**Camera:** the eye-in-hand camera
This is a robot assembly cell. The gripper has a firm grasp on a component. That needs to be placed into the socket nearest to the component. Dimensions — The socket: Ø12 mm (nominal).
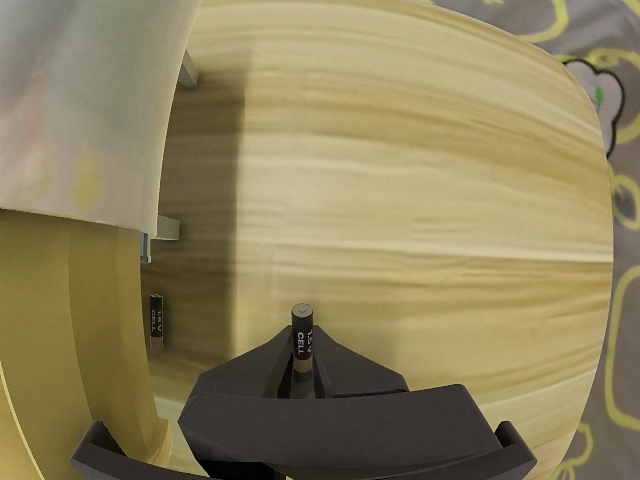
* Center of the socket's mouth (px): (302, 374)
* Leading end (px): (302, 365)
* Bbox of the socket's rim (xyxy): [291, 366, 312, 382]
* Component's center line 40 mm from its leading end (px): (302, 315)
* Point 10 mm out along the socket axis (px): (302, 362)
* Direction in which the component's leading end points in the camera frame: [-0.04, 0.88, 0.47]
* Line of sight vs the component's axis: 36 degrees
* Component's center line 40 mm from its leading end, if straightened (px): (302, 311)
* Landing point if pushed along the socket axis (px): (302, 369)

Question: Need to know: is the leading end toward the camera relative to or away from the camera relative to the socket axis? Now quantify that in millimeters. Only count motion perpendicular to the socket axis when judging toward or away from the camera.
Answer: Away, 3.6 mm

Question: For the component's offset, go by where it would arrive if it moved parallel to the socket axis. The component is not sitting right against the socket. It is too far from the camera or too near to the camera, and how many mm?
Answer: Too far from the camera, by 3.6 mm.

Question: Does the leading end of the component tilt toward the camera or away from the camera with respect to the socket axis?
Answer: Away
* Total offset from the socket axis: 3.6 mm
